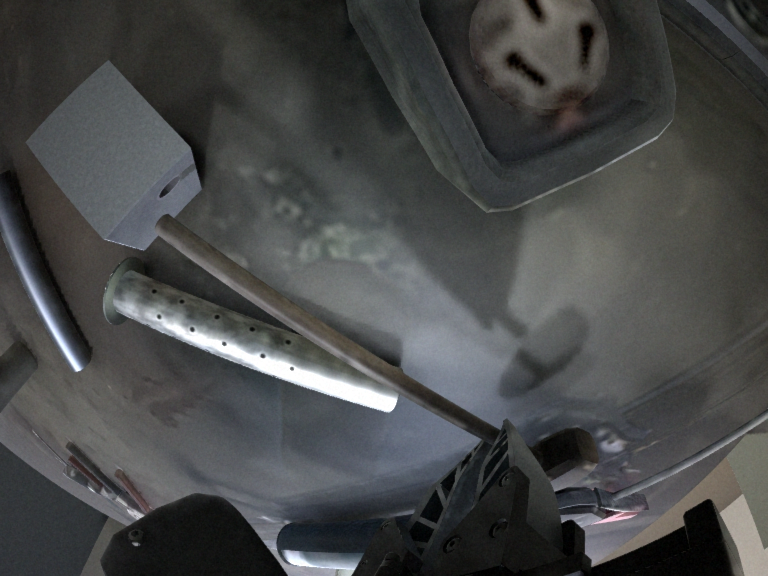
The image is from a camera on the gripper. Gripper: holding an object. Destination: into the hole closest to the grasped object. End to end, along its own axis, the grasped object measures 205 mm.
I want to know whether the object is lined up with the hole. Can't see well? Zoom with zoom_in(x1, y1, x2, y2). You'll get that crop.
zoom_in(80, 110, 230, 260)
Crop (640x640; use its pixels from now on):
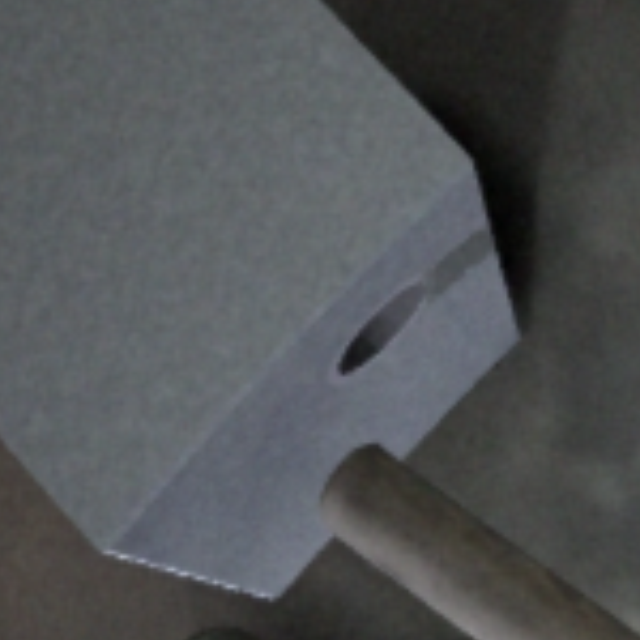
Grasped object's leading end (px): [341, 478]
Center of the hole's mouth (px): [382, 328]
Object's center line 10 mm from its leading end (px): [444, 552]
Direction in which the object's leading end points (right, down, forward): [-0.79, -0.54, -0.28]
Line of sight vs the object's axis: 71°
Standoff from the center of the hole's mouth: 7.4 mm
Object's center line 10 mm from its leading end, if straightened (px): [432, 571]
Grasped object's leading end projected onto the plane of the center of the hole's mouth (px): [278, 411]
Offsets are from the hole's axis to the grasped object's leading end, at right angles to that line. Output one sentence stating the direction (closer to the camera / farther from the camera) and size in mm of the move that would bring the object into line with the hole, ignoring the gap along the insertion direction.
Move it 5.3 mm farther from the camera.
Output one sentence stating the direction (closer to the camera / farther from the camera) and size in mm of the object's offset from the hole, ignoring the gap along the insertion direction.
The object is 5.3 mm closer to the camera.
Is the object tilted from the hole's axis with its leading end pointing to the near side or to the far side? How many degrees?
5° to the far side
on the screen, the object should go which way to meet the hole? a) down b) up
b
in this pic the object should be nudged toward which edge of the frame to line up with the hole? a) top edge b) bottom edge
a
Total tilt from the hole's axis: 11°
